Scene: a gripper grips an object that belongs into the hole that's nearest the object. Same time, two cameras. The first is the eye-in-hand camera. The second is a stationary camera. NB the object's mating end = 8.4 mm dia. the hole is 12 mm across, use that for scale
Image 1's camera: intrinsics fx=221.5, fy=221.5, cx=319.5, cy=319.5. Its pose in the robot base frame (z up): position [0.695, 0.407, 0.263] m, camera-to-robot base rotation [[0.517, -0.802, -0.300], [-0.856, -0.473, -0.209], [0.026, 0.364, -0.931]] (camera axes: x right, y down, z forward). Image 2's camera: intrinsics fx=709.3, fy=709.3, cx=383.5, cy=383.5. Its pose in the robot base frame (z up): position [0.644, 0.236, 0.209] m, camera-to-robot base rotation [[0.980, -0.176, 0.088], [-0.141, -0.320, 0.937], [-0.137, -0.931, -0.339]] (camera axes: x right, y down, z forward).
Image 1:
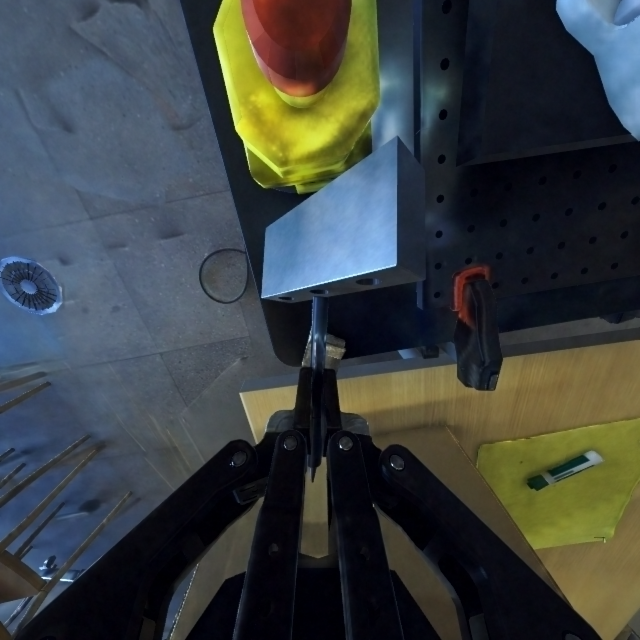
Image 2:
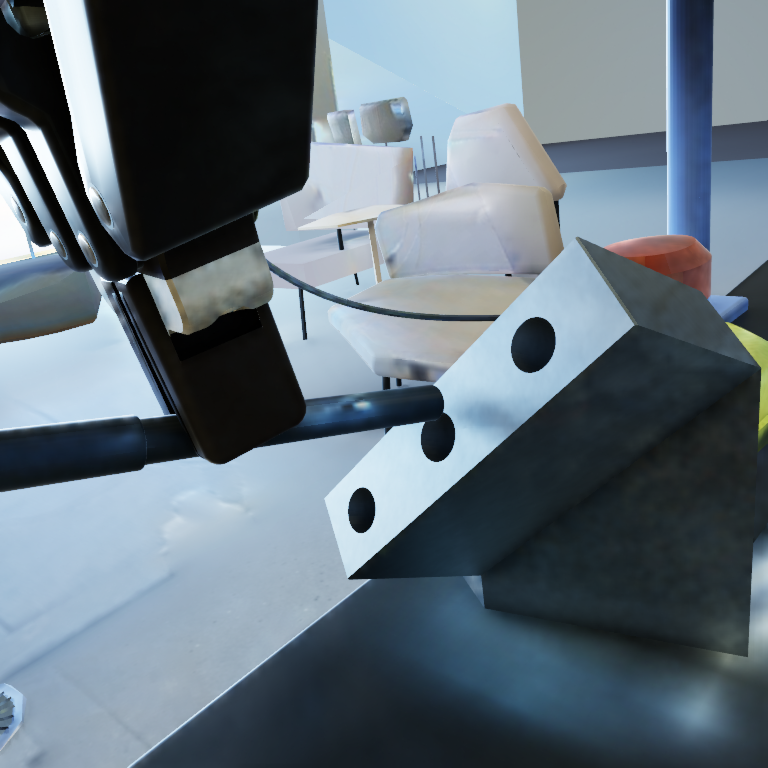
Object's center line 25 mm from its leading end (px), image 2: (342, 414)
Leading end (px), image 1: (320, 296)
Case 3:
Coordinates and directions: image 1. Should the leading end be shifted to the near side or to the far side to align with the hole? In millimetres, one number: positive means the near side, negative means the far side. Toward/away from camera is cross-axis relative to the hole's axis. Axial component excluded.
-7.9
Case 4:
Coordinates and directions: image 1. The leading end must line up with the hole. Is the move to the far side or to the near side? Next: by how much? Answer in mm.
Far side, 7.9 mm
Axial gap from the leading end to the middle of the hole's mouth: 4.4 mm
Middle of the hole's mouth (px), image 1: (319, 291)
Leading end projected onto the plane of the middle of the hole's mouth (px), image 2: (446, 404)
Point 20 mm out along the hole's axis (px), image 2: (371, 427)
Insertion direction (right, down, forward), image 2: [0.78, 0.14, 0.61]
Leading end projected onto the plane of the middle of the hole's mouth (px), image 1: (321, 288)
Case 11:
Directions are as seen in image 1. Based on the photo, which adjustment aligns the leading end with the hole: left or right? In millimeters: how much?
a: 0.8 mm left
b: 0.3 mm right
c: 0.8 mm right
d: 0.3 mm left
a
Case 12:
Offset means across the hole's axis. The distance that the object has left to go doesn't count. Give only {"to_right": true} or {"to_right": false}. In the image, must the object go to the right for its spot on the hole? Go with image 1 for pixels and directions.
{"to_right": false}
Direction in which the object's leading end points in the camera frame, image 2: [0.81, -0.09, 0.58]
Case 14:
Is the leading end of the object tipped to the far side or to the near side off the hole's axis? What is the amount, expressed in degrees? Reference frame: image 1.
Near side, 14 deg
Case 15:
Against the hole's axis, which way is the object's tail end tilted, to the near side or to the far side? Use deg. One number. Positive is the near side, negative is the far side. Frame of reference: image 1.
-14
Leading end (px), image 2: (433, 402)
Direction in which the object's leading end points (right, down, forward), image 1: [0.05, -0.99, -0.14]
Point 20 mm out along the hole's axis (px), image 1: (318, 326)
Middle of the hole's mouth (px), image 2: (437, 436)
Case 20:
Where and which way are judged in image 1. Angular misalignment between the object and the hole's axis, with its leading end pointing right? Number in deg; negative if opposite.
0
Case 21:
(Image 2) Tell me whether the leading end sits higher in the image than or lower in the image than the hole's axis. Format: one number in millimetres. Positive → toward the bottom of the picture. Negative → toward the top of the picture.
-7.8
